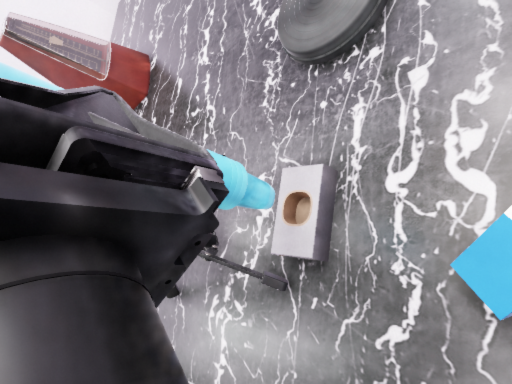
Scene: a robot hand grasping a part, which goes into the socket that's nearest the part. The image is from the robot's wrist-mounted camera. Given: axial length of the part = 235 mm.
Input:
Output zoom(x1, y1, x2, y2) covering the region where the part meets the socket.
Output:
zoom(200, 160, 340, 300)
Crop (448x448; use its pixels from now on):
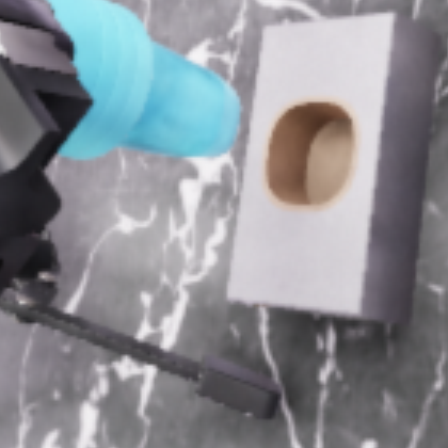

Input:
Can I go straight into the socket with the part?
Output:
Yes. It's lined up and straight, so push it straight in.
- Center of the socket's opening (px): (309, 153)
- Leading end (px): (217, 123)
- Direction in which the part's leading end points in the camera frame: [0.69, 0.24, 0.69]
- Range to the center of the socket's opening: 27.6 cm
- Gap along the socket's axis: 33.3 mm
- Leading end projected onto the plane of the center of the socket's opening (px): (309, 154)
